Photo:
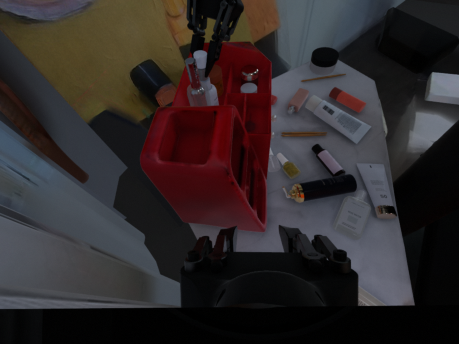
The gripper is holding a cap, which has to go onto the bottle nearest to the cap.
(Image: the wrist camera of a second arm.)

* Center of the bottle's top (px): (204, 79)
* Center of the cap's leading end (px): (201, 77)
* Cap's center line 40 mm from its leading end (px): (200, 56)
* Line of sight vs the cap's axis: 58°
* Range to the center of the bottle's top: 46.7 cm
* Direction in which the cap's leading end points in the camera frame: [-0.04, 0.58, 0.82]
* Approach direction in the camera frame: [0.09, 0.53, 0.84]
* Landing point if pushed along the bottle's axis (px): (202, 80)
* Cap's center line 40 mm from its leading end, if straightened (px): (197, 56)

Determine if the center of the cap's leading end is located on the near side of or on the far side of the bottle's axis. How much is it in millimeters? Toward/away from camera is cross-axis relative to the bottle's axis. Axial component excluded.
Hard to tell from this view: somewhere between 14.0 mm to the near side and 0.0 mm. A closer look or another angle would help.
